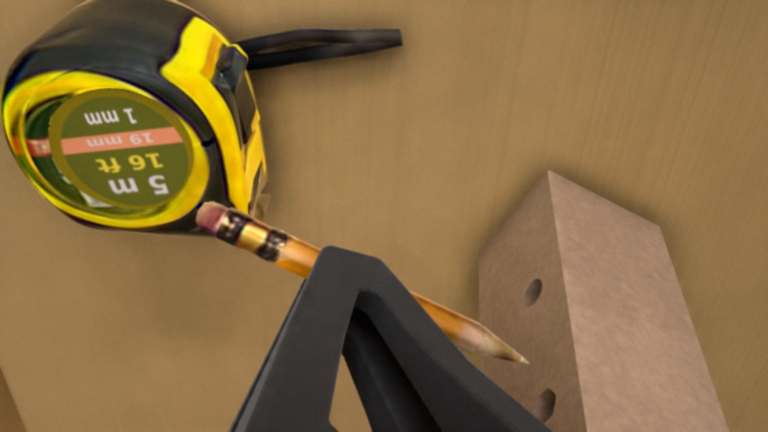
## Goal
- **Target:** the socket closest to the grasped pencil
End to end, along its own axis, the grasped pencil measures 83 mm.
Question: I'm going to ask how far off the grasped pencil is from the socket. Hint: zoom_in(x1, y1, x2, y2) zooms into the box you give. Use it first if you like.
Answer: zoom_in(370, 162, 640, 432)
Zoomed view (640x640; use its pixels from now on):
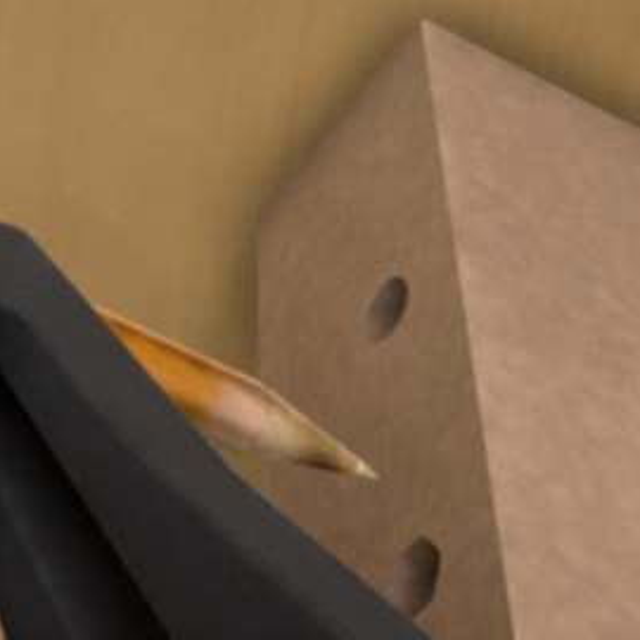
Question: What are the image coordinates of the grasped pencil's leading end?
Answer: [380, 478]
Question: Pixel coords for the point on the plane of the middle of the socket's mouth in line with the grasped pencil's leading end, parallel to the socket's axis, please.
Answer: [462, 514]
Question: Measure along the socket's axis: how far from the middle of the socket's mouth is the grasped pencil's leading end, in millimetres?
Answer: 9.8 mm
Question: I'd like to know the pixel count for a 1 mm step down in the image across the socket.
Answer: 9.9
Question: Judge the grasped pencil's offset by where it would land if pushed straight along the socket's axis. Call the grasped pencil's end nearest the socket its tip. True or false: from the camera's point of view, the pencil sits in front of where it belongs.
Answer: True
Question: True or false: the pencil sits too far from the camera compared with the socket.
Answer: False
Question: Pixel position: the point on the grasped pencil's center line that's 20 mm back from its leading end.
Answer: [205, 396]
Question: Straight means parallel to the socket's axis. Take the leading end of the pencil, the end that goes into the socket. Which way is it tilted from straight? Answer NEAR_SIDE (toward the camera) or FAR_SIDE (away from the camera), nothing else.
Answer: NEAR_SIDE
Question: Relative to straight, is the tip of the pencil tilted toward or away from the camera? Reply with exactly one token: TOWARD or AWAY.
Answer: TOWARD
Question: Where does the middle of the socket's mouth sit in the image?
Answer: [413, 580]
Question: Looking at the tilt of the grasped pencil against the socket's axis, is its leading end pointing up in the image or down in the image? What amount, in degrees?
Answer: Down, 2°
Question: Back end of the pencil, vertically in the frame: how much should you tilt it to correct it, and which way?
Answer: 2°, down
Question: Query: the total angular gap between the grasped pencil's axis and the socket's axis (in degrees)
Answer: 2°
